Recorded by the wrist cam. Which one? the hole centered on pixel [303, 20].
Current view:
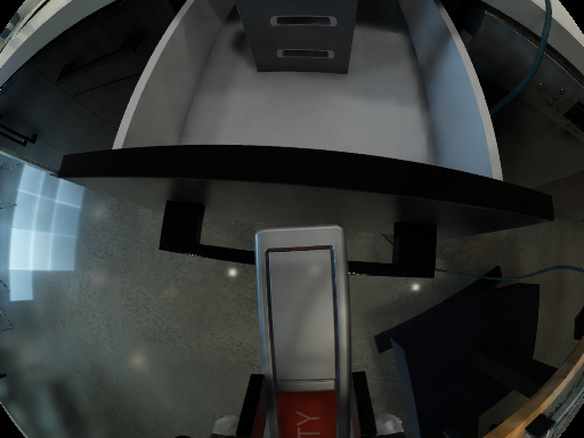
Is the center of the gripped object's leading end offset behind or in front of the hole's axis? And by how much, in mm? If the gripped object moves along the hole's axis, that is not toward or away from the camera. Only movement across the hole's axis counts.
In front, 16.6 mm
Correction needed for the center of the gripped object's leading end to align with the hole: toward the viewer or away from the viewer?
Away
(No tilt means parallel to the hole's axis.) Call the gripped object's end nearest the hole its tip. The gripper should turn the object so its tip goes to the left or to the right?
So the tip goes to the right.
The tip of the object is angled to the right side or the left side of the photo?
It is angled to the left side.
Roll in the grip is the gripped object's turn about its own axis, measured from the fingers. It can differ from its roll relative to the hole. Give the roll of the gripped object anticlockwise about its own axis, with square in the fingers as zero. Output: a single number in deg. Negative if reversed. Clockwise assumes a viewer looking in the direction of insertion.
0
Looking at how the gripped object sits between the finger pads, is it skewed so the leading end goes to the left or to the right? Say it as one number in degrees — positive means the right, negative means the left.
0
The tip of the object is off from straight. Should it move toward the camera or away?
toward
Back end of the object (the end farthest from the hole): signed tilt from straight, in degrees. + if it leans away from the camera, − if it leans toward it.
-3°
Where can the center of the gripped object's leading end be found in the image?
(298, 224)
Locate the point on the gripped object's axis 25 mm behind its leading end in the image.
(301, 273)
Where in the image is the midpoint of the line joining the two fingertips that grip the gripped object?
(307, 380)
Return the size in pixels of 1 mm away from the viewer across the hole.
0.8
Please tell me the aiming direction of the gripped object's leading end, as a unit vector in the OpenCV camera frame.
[-0.05, -0.98, 0.19]
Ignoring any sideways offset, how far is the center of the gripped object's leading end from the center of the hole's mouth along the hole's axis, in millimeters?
188.3 mm
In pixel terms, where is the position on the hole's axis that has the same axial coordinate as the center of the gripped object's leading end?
(279, 226)
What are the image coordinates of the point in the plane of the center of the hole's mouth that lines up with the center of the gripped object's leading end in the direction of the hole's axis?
(316, 7)
